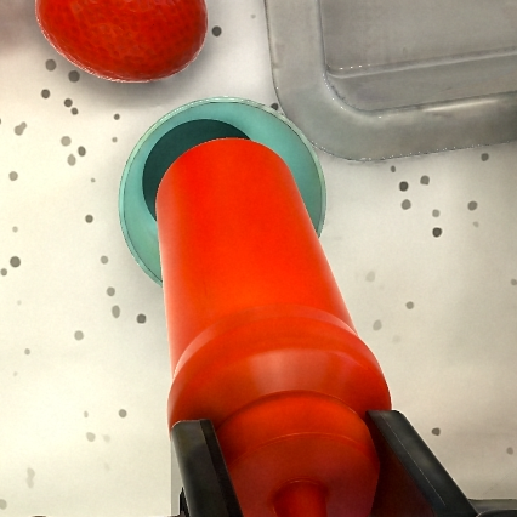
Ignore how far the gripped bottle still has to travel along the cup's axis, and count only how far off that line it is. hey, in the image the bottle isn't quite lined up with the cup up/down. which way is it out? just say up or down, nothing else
up

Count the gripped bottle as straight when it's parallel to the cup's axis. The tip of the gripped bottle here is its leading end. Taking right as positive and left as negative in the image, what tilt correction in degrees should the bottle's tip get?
3.3°

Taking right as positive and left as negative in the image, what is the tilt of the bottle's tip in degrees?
-3.3°

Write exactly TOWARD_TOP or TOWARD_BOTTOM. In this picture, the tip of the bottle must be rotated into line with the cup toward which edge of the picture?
TOWARD_BOTTOM

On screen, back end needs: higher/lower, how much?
Higher, 25.6°

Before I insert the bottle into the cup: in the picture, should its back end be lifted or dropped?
Lifted
